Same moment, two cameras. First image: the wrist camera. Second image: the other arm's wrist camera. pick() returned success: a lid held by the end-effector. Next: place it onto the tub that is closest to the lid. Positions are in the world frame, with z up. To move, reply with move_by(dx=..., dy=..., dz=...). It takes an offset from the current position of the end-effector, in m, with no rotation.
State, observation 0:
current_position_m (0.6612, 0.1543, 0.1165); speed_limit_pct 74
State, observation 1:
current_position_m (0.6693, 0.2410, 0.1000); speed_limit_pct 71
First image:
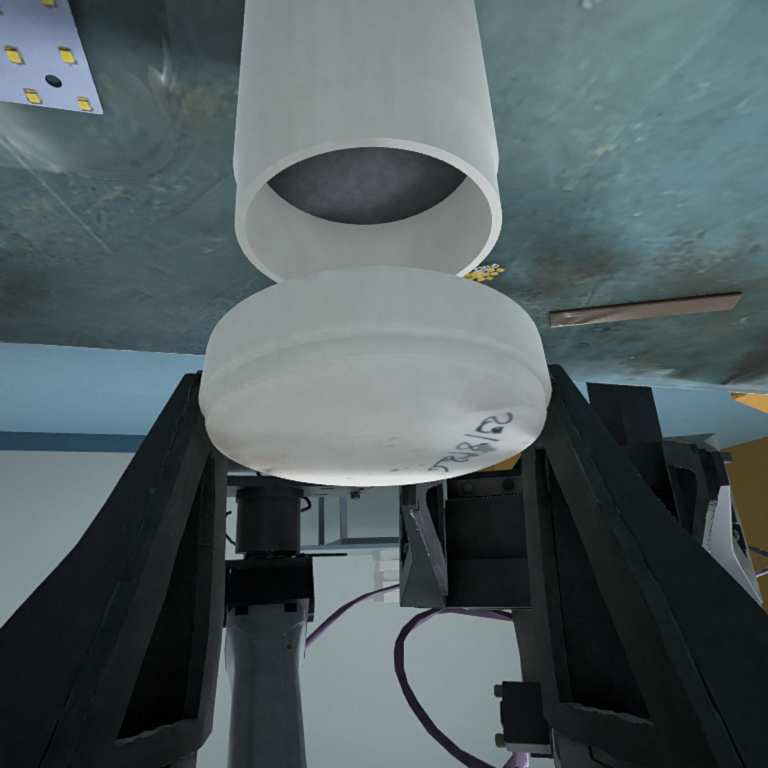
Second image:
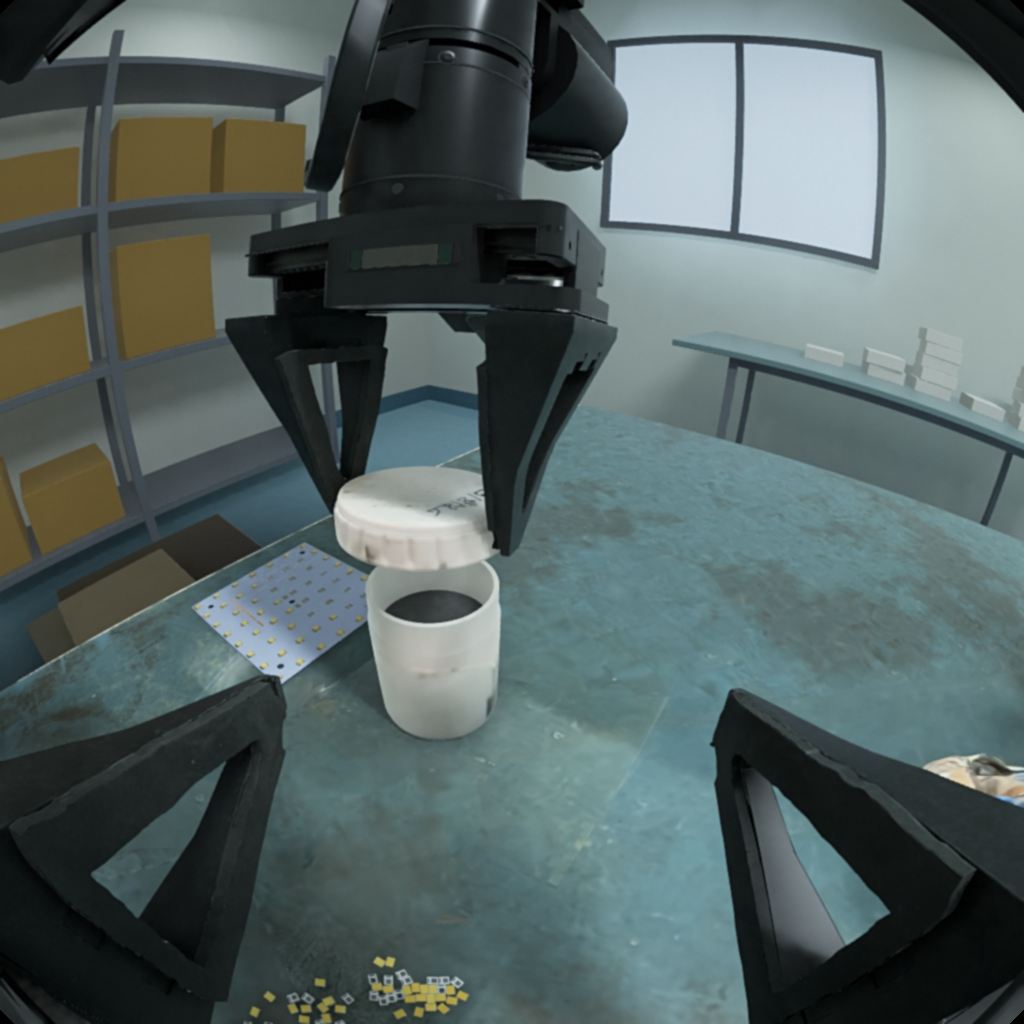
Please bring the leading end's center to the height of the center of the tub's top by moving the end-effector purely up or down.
move_by(dx=0.0000, dy=0.0000, dz=-0.0262)
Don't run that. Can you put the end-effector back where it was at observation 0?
move_by(dx=-0.0081, dy=-0.0867, dz=0.0165)
